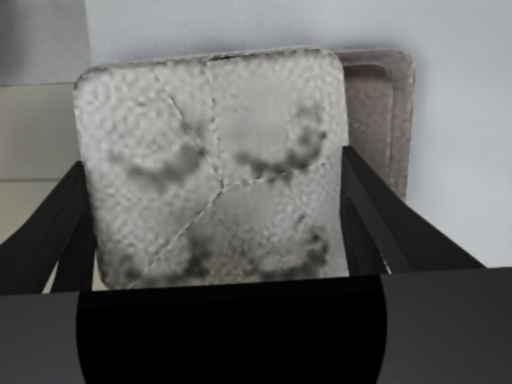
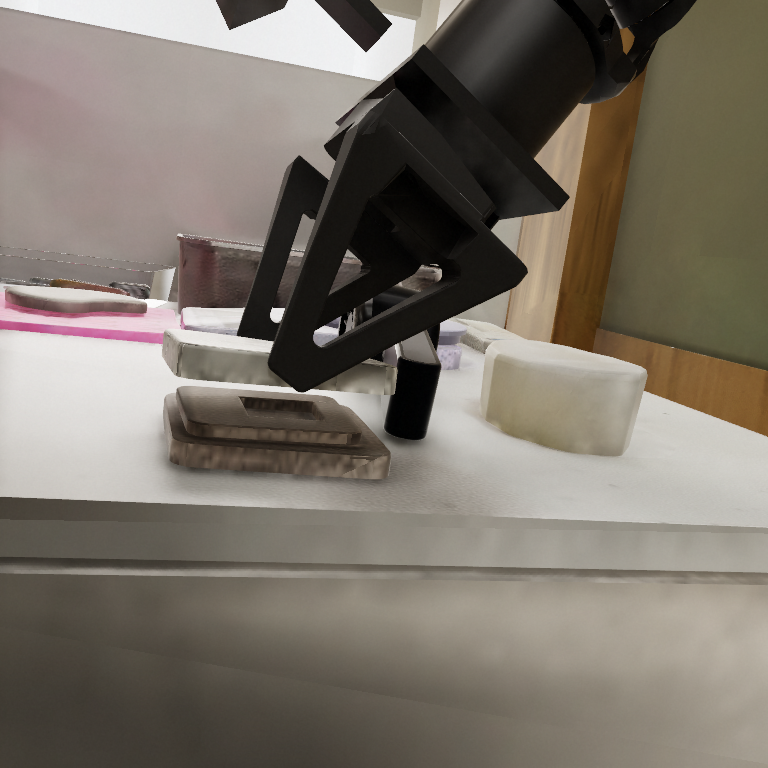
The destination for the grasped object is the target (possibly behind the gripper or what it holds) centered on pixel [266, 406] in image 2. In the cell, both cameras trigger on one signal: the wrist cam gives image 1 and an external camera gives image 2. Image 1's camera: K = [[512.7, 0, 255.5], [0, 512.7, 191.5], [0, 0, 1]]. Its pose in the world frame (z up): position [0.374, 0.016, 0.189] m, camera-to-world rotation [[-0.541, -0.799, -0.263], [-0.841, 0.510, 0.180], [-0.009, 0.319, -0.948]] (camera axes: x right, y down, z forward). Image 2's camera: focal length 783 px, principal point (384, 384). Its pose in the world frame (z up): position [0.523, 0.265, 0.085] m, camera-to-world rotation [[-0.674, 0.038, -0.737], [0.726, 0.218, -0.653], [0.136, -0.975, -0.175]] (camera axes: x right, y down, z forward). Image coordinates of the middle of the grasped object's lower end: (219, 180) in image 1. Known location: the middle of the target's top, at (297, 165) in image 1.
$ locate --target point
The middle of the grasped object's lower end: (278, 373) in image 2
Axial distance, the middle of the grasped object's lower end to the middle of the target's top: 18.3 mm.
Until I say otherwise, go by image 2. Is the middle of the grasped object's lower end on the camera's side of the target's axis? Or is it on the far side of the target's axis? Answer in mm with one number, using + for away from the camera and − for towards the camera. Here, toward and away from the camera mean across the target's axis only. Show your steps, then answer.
Image 2: leading end at (278, 373), target at (266, 406)
Image 1: leading end at (219, 180), target at (297, 165)
Let g be the gap along the axis, d the offset away from image 2's camera, and s the offset to the right in image 2
s ≈ 3.0 mm
In image 2 it looks 12.1 mm out along the axis: 0.98 g + 0.22 d = 12.1
In image 1 it looks -25.0 mm across the axis (right is positive): 0.92 d - 0.38 s = -25.0
Solving: g = 18.2 mm, d = -25.9 mm
Final answer: -25.9
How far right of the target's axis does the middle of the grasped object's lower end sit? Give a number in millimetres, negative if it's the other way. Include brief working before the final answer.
Leading end at (278, 373), target at (266, 406)
Gap along the axis ≈ 18.3 mm
Pushed straight on, it lands at (272, 422)
Its miss has a component of 8.0 px right
Scale that way ≈ 2.66 px/mm
Offset = 8.0 / 2.66 = 3.0 mm
Final answer: 3.0
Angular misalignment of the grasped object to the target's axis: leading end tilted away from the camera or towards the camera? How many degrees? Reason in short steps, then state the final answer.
If it were straight, the grasped object would be seen about 80° from end-on
It's seen about 84° from end-on
Its rear end leans 84 - 80 = 4° away from the camera, so its leading end points towards the camera
Final answer: 4 deg towards
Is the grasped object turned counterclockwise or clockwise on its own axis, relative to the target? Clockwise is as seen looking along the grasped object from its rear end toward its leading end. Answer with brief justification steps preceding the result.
Across its leading end, its midline runs from (167, 364) to (378, 381)
Matched to the target, that would run from (167, 363) to (380, 382)
So it's rolled about 4° counterclockwise
Final answer: Counterclockwise
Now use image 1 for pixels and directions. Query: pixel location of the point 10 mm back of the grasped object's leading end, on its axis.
(219, 190)
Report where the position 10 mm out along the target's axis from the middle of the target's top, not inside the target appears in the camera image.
(299, 174)
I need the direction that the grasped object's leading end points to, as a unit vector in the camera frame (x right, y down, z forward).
[-0.07, -0.32, 0.95]
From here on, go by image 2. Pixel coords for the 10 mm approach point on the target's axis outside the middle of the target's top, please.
(268, 381)
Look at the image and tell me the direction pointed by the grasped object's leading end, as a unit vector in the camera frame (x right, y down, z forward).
[-0.11, 0.99, 0.10]
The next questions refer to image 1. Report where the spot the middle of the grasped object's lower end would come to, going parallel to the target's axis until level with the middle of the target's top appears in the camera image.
(223, 164)
